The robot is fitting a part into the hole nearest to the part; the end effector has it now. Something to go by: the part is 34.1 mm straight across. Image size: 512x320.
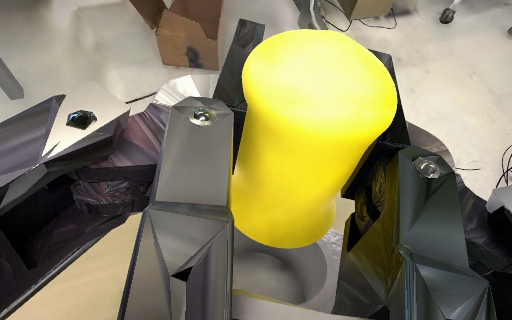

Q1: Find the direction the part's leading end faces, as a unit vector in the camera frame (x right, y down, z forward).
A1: [-0.18, 0.67, 0.72]

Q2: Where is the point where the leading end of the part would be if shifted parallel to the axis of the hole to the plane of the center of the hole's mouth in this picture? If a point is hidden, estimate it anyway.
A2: [258, 247]

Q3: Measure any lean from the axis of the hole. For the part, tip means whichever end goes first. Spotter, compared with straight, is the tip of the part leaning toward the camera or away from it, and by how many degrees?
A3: Away from the camera, 10.5°

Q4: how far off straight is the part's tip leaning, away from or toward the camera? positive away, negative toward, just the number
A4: +10.5°

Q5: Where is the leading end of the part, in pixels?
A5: [278, 196]

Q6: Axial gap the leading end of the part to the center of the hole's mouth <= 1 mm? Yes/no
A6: No

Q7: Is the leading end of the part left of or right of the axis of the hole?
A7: Left

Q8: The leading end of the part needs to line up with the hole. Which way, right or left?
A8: Right

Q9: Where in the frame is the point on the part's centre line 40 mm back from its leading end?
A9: [320, 81]

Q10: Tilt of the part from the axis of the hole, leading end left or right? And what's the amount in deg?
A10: Right, 0.4 deg

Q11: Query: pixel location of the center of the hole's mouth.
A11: [276, 255]

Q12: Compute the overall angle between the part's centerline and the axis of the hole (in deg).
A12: 10.5 deg
